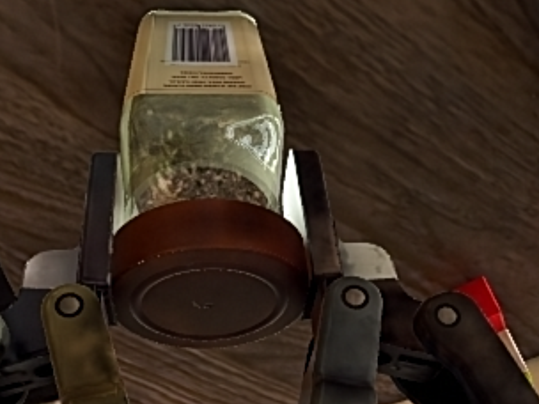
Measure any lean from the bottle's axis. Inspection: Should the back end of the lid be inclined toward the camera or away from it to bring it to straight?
The back end should be inclined 17° toward the camera.
